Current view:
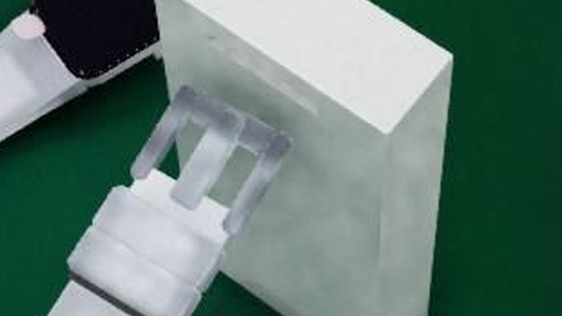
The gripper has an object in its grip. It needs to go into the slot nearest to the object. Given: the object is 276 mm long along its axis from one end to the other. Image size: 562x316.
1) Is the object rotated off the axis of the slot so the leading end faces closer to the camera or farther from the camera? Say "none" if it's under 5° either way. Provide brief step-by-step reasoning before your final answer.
If it were straight, the object would be seen about 70° from end-on
It's seen about 80° from end-on
Its tail end leans 80 - 70 = 10° farther from the camera, so its leading end points closer to the camera
Answer: closer
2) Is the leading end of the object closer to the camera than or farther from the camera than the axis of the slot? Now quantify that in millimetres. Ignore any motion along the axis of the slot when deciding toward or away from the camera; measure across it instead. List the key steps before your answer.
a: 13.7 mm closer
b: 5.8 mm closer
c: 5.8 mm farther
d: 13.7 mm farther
Leading end at [241, 109], slot at [260, 71]
Gap along the axis ≈ 4.6 mm
Pushed straight in, it lands at [259, 88]
Its miss has a component of 13.3 px farther from the camera
Scale that way ≈ 2.29 px/mm
Offset = 13.3 / 2.29 = 5.8 mm
Answer: c
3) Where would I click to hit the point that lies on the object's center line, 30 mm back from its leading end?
[136, 269]
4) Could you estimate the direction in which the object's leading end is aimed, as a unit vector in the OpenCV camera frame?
[0.54, -0.81, 0.22]
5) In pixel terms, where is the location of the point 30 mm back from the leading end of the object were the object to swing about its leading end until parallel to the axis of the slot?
[119, 248]
